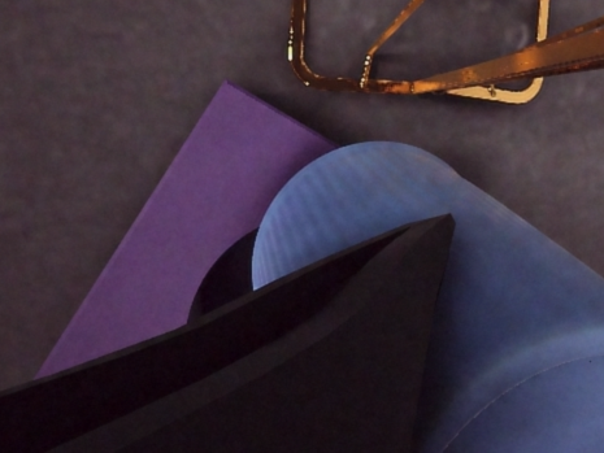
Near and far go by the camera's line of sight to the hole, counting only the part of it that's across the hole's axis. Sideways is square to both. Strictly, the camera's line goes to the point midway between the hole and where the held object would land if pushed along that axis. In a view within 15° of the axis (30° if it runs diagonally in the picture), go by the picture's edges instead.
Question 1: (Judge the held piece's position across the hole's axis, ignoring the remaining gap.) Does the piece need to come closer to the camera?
No.
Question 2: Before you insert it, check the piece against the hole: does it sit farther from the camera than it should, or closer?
Closer
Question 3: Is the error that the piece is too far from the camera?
No
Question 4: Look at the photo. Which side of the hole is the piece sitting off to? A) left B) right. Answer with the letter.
B
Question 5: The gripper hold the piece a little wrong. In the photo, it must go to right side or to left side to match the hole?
Left side
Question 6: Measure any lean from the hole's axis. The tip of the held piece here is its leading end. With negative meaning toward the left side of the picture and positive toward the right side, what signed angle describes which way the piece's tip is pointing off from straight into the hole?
+2°
